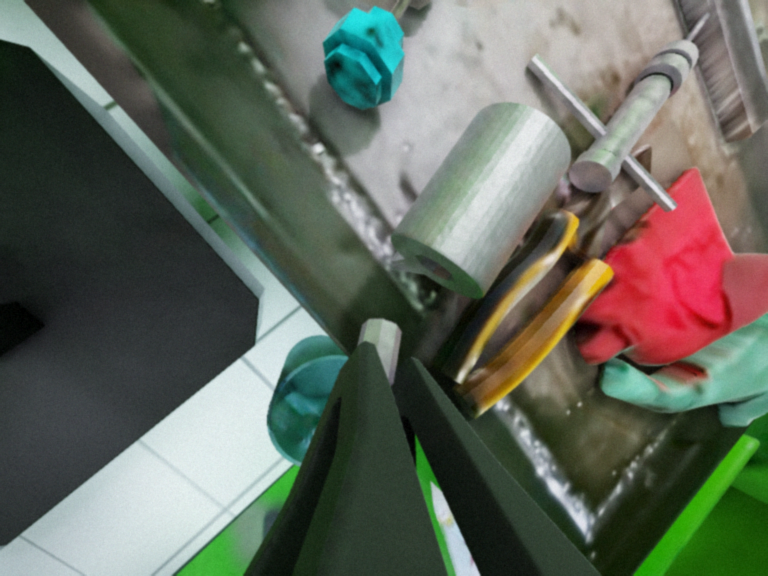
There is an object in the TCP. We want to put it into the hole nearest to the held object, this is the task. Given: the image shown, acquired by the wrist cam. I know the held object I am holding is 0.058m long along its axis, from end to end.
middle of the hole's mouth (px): (434, 268)
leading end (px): (382, 326)
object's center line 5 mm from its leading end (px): (379, 341)
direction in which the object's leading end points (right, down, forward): [0.17, -0.84, 0.51]
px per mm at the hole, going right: 3.2
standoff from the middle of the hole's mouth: 24.5 mm
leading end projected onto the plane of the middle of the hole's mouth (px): (426, 262)
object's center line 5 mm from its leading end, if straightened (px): (373, 339)
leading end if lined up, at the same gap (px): (391, 332)
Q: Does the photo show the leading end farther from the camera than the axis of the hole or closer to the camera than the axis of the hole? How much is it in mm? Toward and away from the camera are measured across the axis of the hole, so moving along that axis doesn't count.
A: closer, 0.2 mm
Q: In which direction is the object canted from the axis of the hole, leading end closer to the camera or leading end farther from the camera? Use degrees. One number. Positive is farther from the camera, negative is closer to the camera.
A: 26
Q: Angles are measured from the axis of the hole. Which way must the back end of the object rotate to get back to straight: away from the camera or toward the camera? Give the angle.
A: Away from the camera, 26°
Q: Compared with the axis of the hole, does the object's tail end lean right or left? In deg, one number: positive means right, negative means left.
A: 22
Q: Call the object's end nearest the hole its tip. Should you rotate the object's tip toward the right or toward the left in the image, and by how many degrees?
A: Toward the right, 22°
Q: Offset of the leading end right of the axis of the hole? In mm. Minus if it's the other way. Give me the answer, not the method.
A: -3.3
